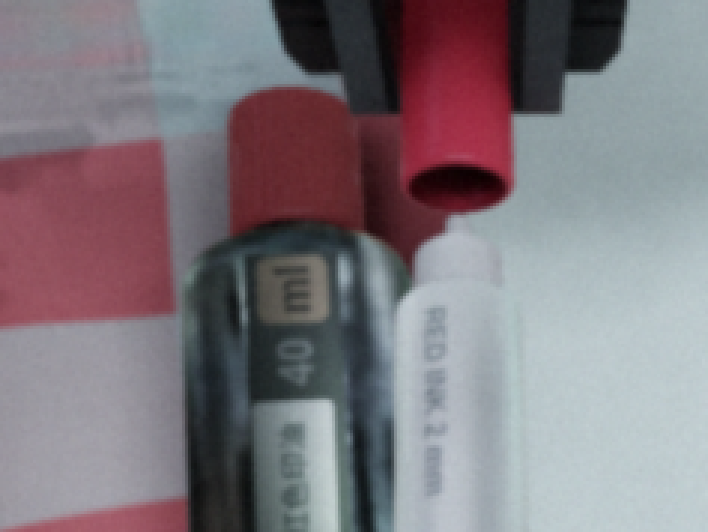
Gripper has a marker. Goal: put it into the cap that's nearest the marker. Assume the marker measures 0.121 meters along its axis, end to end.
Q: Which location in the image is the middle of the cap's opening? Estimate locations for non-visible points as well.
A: (458, 189)
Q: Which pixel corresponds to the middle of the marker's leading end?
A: (457, 216)
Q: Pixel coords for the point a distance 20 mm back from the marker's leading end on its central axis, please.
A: (459, 353)
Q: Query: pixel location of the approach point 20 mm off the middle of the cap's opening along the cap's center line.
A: (459, 343)
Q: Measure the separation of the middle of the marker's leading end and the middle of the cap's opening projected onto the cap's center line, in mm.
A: 5
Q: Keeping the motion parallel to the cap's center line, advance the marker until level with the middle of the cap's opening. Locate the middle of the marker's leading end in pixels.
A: (457, 181)
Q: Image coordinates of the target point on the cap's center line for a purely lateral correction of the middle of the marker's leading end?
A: (458, 224)
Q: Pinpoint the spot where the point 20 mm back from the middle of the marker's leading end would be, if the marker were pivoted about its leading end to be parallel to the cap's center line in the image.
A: (459, 373)
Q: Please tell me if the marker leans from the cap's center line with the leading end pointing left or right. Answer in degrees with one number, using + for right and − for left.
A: 0
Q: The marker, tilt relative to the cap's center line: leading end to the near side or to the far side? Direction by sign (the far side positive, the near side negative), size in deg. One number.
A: 14
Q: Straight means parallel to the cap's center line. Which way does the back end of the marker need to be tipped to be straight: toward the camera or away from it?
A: The back end needs to be tipped away from the camera.
